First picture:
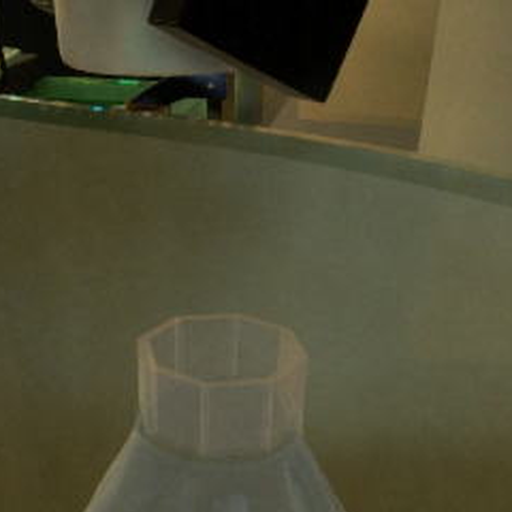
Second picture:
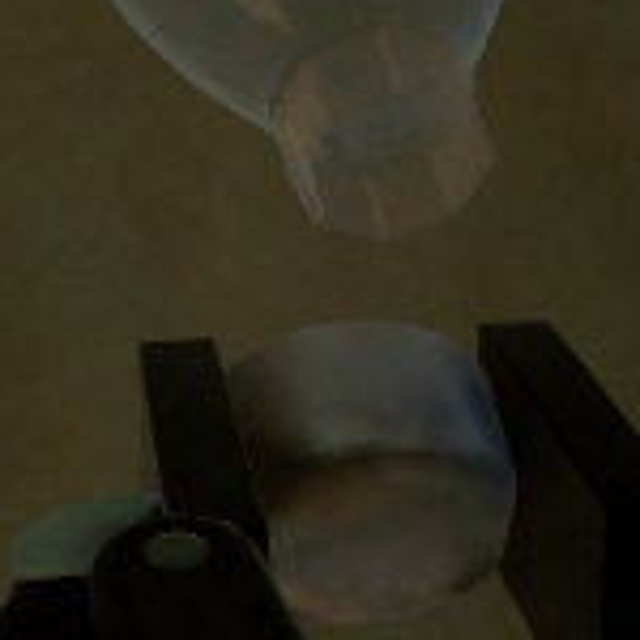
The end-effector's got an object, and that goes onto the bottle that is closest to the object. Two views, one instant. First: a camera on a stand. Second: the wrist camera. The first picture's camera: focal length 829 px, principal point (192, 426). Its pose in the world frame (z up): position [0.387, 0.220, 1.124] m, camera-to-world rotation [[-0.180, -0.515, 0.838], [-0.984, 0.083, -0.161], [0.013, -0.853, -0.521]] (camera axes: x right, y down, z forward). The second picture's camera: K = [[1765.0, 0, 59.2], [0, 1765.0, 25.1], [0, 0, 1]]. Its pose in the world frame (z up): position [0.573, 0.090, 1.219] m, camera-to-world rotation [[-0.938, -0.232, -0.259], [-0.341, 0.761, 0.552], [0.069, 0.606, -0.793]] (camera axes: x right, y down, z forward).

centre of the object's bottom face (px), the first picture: (176, 60)
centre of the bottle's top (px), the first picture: (220, 347)
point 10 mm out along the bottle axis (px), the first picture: (223, 276)
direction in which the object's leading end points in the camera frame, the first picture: [0.03, 0.86, 0.51]
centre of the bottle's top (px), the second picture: (391, 166)
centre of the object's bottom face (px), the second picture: (344, 413)
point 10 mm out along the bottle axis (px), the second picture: (412, 229)
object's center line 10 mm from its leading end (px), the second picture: (362, 501)
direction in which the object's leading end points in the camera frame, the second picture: [-0.04, -0.63, 0.78]
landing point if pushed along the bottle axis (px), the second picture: (283, 173)
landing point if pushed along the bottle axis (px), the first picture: (175, 315)
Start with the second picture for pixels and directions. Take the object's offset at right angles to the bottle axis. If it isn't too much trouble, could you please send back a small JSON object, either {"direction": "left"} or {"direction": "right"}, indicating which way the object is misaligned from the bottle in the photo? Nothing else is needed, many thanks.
{"direction": "left"}
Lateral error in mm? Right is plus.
-11.5 mm
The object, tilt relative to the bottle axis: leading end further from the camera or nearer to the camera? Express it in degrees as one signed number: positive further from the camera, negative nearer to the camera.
-1
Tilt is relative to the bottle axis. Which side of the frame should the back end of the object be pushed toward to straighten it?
Right
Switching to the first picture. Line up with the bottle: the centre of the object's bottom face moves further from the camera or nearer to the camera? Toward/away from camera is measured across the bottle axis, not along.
nearer
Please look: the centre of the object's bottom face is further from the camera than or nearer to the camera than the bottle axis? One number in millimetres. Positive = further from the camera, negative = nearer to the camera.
10.1
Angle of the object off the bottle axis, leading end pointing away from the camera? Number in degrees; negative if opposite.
-1
